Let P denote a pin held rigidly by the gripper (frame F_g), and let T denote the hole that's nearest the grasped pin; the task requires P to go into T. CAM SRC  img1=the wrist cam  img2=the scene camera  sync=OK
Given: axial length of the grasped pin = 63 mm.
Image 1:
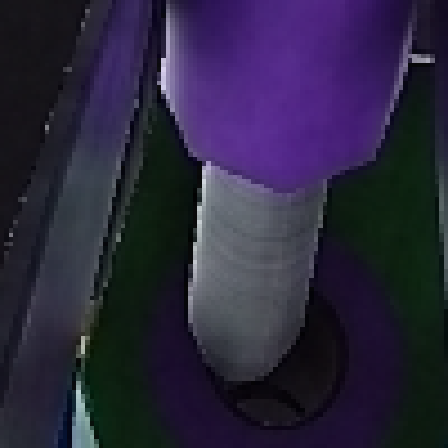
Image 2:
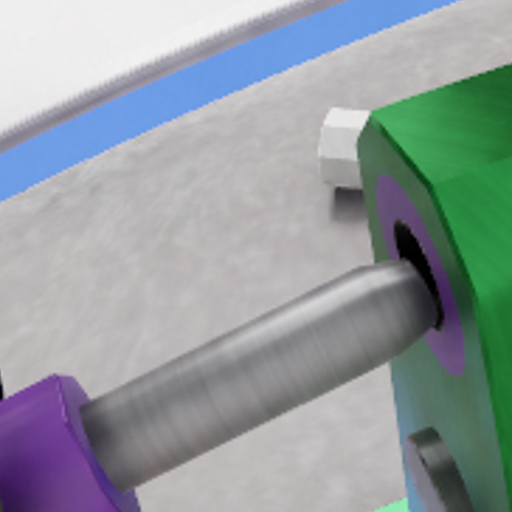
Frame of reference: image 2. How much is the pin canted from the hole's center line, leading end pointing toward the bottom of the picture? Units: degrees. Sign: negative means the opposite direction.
-4
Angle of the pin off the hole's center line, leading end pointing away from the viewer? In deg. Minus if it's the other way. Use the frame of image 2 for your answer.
-2
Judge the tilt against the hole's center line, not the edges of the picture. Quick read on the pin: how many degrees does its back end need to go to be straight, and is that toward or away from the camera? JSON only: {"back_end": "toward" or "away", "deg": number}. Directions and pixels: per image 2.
{"back_end": "toward", "deg": 2}
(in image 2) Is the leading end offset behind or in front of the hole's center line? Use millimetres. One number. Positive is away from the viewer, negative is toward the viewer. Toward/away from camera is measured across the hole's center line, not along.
-2.3
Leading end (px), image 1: [241, 340]
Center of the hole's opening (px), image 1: [276, 351]
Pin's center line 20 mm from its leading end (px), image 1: [266, 169]
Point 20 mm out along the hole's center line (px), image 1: [302, 204]
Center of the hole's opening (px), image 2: [419, 275]
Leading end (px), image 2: [422, 290]
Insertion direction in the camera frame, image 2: [0.92, -0.38, 0.01]
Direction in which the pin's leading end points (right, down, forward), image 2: [0.90, -0.44, -0.03]
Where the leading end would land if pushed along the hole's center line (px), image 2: [431, 286]
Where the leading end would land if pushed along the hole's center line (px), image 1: [240, 346]
